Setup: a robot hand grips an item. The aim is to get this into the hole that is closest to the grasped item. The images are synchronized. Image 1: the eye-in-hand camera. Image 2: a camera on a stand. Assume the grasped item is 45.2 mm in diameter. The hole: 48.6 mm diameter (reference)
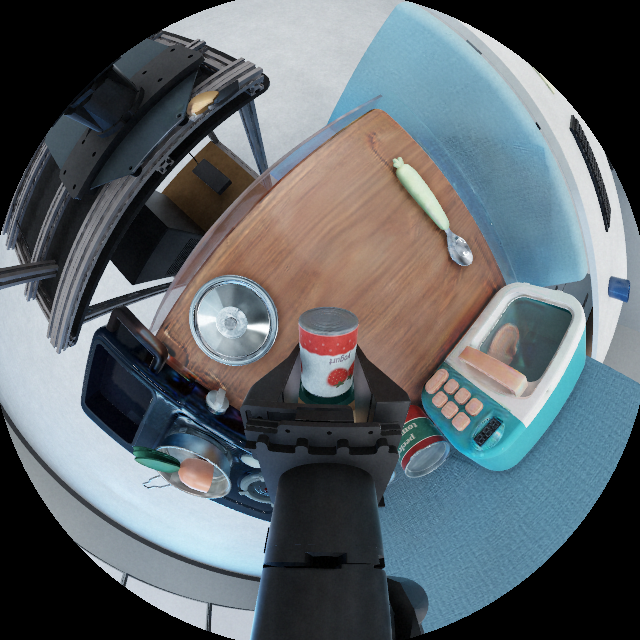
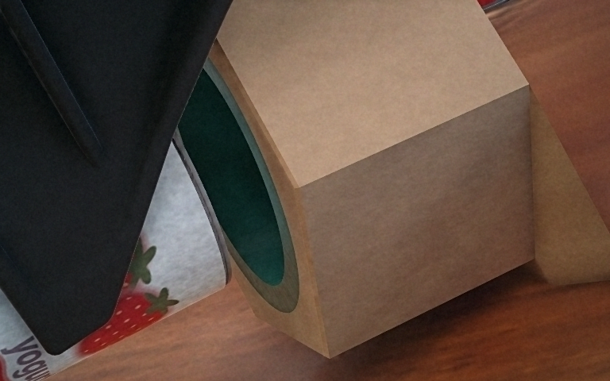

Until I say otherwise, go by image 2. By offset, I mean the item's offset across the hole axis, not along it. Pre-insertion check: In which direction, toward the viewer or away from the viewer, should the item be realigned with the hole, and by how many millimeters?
Away from the viewer, 2 mm
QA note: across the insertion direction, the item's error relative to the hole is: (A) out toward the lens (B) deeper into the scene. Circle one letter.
A
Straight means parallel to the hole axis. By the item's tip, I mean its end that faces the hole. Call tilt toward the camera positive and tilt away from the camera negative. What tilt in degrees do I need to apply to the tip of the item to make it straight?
-2°
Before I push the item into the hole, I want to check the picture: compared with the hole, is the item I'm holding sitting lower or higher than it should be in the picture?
higher
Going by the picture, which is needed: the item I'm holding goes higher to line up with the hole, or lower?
lower
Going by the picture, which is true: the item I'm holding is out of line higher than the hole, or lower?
higher
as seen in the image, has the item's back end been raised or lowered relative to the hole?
it's been lowered.
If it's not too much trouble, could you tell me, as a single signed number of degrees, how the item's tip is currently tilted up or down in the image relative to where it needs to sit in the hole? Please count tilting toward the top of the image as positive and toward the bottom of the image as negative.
+2°
